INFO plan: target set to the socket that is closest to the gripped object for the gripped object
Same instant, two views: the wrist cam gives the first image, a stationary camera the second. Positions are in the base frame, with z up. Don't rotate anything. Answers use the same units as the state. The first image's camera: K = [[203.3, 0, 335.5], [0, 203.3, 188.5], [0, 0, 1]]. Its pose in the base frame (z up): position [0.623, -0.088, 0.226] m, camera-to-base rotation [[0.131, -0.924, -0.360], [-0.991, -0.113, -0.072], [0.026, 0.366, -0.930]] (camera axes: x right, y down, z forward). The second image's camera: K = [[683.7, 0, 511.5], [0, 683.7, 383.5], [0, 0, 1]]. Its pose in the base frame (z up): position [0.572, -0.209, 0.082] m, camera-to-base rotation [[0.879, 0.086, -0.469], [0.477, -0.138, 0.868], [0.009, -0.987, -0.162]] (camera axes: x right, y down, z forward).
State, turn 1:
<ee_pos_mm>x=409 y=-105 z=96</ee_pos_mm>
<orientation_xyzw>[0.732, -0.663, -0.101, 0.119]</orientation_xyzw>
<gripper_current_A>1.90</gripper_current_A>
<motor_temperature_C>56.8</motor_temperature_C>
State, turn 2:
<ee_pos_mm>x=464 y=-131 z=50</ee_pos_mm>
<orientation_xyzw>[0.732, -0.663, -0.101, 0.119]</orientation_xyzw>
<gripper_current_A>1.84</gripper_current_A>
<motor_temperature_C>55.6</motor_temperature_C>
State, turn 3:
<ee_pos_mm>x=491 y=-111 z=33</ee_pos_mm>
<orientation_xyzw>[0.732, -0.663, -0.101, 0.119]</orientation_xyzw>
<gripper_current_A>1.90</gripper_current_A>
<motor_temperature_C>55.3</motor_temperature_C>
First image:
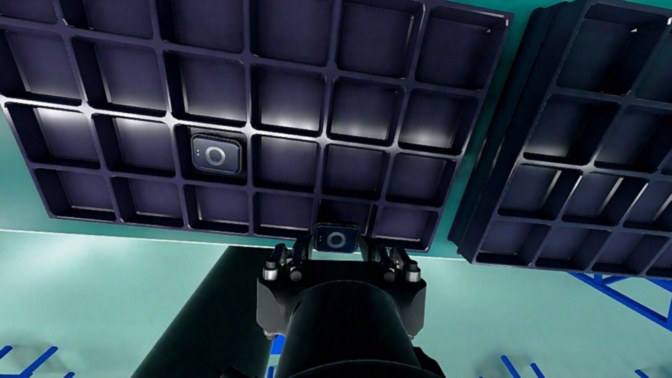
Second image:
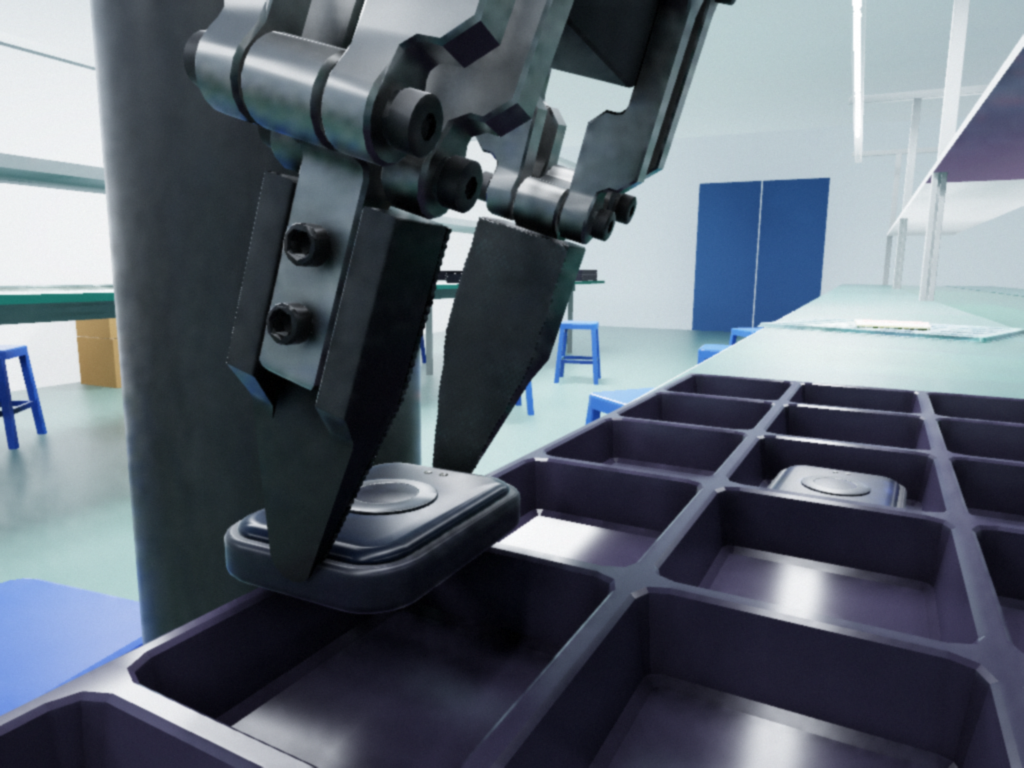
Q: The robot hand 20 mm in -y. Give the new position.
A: x=491 y=-131 z=33

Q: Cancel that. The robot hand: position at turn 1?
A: x=409 y=-105 z=96
